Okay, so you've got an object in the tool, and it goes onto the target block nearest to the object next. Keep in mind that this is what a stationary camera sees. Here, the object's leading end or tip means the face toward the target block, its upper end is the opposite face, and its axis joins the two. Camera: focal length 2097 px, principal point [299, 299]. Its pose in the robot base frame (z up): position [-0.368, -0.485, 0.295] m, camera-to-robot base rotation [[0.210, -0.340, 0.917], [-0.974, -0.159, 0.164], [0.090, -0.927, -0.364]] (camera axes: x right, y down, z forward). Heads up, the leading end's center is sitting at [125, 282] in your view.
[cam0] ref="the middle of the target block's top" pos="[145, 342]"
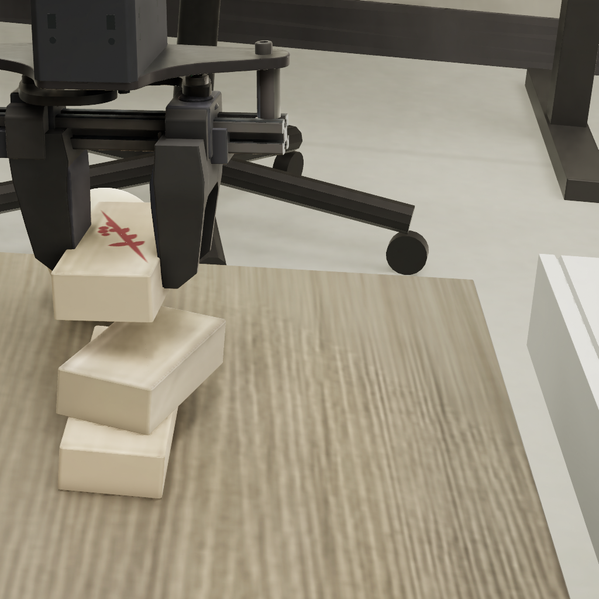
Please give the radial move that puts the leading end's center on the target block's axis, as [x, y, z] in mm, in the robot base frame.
[-10.8, -10.1, 0.0]

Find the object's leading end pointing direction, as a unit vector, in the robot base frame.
[0.04, -0.11, -0.99]

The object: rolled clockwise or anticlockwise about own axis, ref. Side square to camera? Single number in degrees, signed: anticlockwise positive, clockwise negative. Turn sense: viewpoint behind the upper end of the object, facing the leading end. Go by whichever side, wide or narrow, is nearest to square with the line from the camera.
-13

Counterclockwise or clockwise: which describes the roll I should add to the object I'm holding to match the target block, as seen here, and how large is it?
Clockwise, 11°.

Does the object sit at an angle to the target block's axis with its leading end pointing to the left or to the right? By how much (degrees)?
7 degrees right

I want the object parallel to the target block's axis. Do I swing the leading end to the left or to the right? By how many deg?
7 degrees left

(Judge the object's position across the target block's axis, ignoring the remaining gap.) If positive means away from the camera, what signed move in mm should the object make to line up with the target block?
-13 mm

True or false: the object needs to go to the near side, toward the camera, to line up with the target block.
True

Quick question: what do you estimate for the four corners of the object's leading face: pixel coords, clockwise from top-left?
[100, 244], [191, 246], [152, 323], [53, 320]

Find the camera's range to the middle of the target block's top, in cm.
62.3 cm

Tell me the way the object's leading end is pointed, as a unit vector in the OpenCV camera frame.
[0.03, 0.93, 0.38]

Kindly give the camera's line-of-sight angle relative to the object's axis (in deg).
69

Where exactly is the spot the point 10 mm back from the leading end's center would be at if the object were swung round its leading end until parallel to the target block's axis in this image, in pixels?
[127, 250]

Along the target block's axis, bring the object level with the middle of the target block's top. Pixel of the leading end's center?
[122, 323]

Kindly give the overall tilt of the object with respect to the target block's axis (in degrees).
7
